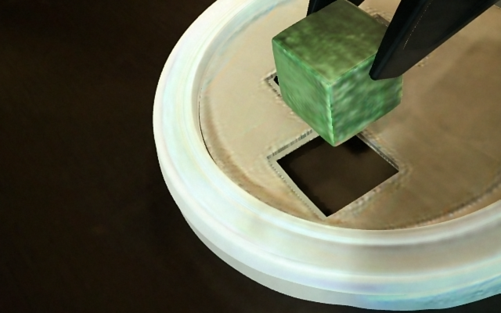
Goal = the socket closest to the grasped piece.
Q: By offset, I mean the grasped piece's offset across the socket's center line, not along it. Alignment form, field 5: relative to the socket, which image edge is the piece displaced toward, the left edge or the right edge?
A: Right edge
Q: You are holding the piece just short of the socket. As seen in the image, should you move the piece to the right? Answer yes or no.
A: No
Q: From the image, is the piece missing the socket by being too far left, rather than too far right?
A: No
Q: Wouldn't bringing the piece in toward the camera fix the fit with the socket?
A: Yes
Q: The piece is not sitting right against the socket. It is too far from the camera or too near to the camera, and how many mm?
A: Too far from the camera, by 9 mm.
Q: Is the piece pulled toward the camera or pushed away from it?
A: pushed
